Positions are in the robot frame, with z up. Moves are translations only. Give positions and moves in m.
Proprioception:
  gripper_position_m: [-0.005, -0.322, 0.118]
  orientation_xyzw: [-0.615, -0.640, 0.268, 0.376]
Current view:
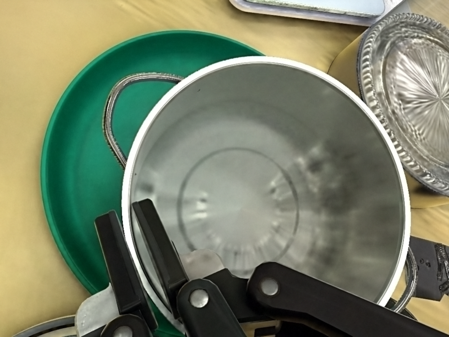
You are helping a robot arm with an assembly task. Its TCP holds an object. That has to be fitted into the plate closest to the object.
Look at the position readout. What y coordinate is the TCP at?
-0.322
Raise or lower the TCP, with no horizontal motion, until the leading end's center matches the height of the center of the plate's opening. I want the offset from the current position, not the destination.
[0.000, 0.000, -0.008]
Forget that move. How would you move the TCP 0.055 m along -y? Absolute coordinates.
[-0.005, -0.377, 0.118]
